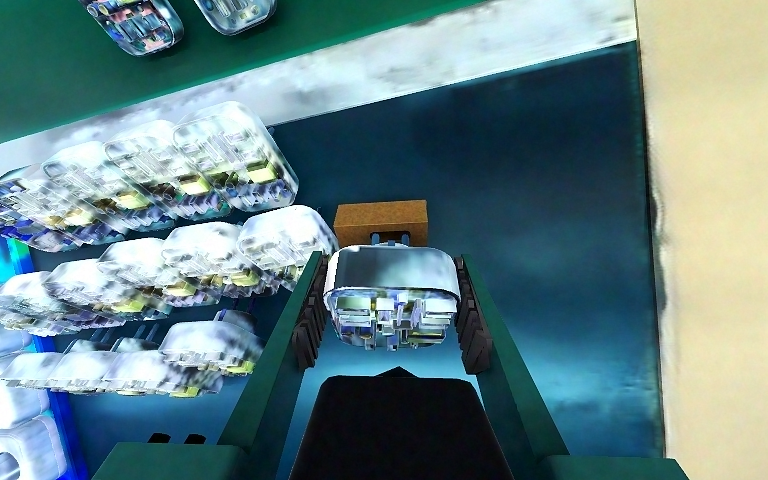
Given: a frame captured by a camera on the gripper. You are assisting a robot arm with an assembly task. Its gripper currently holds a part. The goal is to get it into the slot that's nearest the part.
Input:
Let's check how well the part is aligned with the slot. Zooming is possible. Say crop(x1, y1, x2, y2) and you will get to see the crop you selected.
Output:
crop(280, 190, 460, 370)
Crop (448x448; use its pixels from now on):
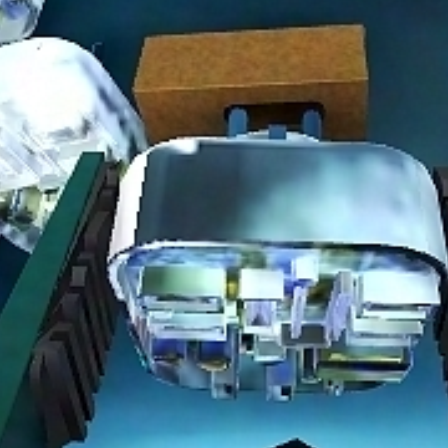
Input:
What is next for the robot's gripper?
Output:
Tilt the part's back end 7° toward the camera, pivoting on its leading end. Turn it 7° counterclockwise, as seen from its back end. Move the part 0.002 m away from the camera. Then slide it straight in.
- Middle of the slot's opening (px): x=274, y=114
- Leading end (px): x=275, y=111
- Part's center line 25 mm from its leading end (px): x=274, y=193
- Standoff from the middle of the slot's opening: 0.001 m
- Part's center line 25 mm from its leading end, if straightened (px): x=272, y=186
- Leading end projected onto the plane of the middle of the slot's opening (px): x=275, y=108
